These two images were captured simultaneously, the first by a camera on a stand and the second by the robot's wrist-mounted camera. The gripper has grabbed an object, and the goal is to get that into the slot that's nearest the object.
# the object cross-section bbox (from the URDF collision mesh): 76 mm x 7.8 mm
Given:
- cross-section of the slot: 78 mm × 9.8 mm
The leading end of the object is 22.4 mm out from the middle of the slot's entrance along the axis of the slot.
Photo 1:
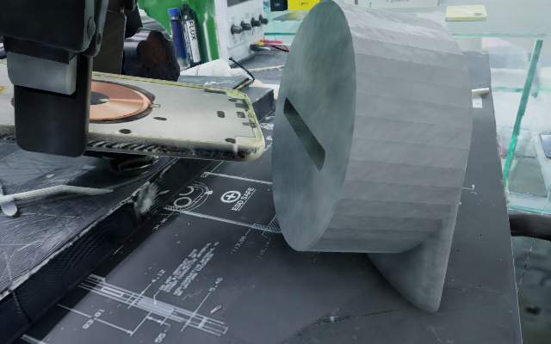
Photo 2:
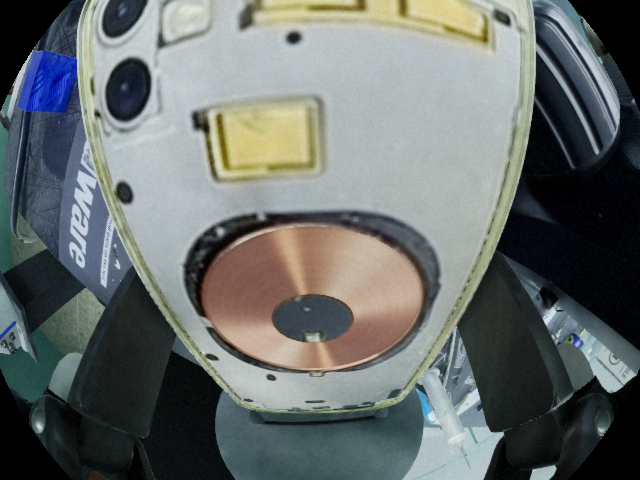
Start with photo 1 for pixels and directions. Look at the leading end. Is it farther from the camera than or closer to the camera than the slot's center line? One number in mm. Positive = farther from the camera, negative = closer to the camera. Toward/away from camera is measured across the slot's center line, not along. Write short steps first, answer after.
Photo 1: leading end at (256, 121), slot at (300, 128)
Photo 2: leading end at (320, 406), slot at (318, 416)
Let g be the gap along the axis, d the offset away from photo 1's camera, and s the offset downward in photo 1
s ≈ -1.1 mm
In photo 1 it looks 21.8 mm out along the axis: 0.95 g + 0.3 d = 21.8
In photo 2 it looks 1.7 mm across the axis (right is positive): 0.96 d - 0.26 s = 1.7
Solving: g = 22.5 mm, d = 1.5 mm
Final answer: 1.5

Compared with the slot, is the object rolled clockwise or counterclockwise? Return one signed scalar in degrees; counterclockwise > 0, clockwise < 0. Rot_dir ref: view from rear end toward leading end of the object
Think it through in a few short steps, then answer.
Across its leading end, its midline runs from (254, 128) to (257, 114)
Matched to the slot, that would run from (255, 128) to (257, 114)
So it's rolled about 2° clockwise
Final answer: -2
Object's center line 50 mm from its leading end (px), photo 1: (148, 110)
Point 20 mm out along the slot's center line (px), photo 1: (261, 124)
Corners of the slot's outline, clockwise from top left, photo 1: (285, 96), (326, 152), (320, 174), (282, 112)
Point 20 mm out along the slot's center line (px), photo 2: (316, 407)
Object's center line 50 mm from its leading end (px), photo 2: (316, 362)
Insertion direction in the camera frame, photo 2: [0.03, 0.83, 0.56]
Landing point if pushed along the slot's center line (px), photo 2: (321, 417)
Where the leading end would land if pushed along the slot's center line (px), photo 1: (299, 126)
